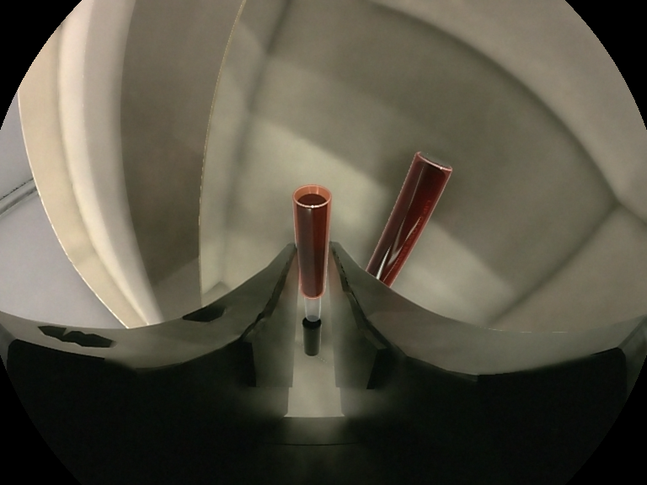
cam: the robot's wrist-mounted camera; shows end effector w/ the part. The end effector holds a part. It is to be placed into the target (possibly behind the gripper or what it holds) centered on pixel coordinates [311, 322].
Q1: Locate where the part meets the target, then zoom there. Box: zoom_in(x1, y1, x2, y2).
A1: zoom_in(260, 260, 360, 360)
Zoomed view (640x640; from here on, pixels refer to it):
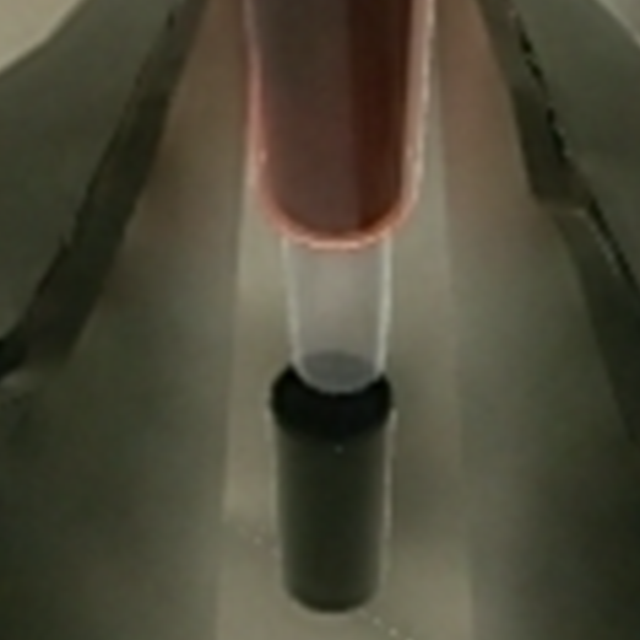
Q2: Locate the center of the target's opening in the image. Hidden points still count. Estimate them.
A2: (331, 397)
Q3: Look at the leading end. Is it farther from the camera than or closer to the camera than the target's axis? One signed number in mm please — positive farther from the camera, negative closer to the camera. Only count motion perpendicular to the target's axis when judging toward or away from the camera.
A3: 3.8
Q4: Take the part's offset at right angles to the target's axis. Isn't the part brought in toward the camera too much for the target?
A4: No
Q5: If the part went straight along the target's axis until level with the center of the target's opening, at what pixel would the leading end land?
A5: (338, 371)
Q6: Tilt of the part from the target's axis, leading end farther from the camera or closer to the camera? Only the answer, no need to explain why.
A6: Farther
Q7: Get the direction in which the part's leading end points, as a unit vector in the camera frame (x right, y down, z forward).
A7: [-0.03, 0.69, 0.73]
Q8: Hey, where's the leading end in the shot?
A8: (338, 351)
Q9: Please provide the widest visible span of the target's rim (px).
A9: 107
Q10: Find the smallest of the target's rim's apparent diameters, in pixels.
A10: 83
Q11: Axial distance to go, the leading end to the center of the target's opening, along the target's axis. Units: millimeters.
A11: 3.6 mm
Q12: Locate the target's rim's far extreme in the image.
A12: (331, 356)
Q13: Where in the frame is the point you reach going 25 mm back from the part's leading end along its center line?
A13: (337, 239)
